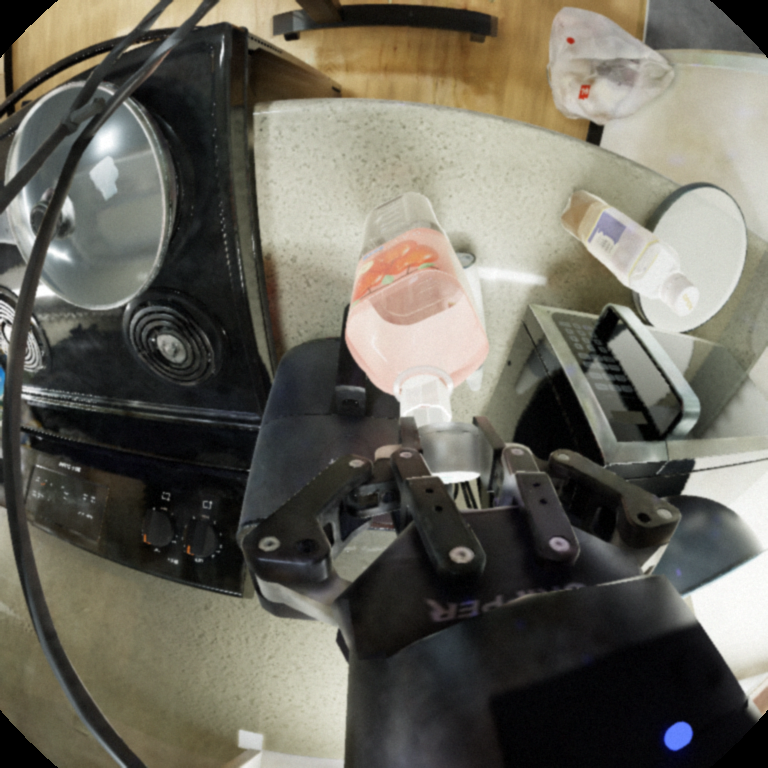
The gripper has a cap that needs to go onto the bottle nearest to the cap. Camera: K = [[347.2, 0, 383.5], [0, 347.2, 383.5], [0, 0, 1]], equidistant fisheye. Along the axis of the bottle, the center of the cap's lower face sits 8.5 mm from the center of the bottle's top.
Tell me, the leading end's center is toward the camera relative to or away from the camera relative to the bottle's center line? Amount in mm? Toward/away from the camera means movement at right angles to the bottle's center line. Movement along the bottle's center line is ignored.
Toward, 0.7 mm

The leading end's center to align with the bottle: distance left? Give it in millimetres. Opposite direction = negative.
9.1

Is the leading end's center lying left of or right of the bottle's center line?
Right

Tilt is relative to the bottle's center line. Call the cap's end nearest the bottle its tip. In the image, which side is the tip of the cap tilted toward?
Right

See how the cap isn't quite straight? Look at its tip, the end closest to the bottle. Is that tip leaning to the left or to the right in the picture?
Right

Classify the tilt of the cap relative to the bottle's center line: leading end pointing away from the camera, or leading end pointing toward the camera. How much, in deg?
Toward, 20°

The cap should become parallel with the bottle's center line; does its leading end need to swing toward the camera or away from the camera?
Away
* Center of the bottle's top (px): (425, 421)
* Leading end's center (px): (445, 431)
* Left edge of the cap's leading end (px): (412, 433)
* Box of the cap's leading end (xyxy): [413, 420, 477, 440]
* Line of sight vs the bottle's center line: 51°
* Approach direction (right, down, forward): [0.02, -0.70, 0.72]
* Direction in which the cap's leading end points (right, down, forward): [0.00, -0.90, 0.43]
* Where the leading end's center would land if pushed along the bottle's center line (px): (443, 418)
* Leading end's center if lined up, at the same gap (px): (427, 434)
